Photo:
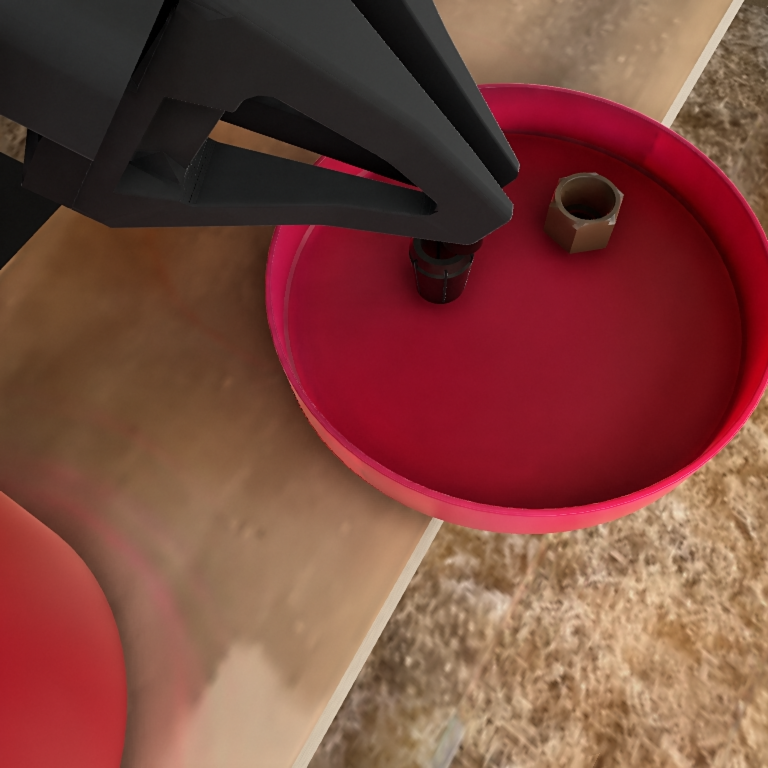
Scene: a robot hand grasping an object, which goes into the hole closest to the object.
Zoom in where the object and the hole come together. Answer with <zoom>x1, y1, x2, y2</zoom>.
<zoom>400, 200, 530, 330</zoom>
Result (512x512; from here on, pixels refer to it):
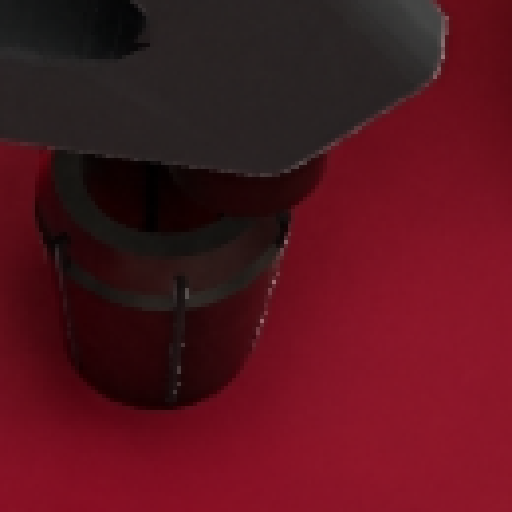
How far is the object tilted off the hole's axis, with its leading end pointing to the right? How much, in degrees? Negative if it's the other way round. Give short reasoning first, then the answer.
Leading end at (247, 153)
10 mm back along its center line: (253, 45)
If it were straight, that would be at (257, 42)
The difference has a component of 3.0 px to the left
At about 18.19 px/mm, that's 3.0 / 18.19 = 0.2 mm
Its top leans asin(0.2 / 10) = 1° that way, so its leading end points to the right
=> 1
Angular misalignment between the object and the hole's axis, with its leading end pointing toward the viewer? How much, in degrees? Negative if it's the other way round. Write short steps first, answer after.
Leading end at (247, 153)
10 mm back along its center line: (253, 45)
If it were straight, that would be at (257, 42)
The difference has a component of 3.2 px toward the viewer
At about 14.48 px/mm, that's 3.2 / 14.48 = 0.2 mm
Its top leans asin(0.2 / 10) = 1° that way, so its leading end points away from the viewer
=> -1
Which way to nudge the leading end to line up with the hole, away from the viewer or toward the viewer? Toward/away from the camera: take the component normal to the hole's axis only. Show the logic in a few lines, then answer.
Leading end at (247, 153), hole at (165, 163)
Gap along the axis ≈ 2.9 mm
Pushed straight in, it lands at (244, 183)
Its miss has a component of 15.6 px toward the viewer
Scale that way ≈ 13.79 px/mm
Offset = 15.6 / 13.79 = 1.1 mm
=> away
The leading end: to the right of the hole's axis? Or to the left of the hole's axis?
right
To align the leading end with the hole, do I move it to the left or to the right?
left
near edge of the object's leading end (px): (243, 222)
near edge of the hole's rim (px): (160, 234)
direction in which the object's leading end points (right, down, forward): [0.06, 0.41, 0.91]
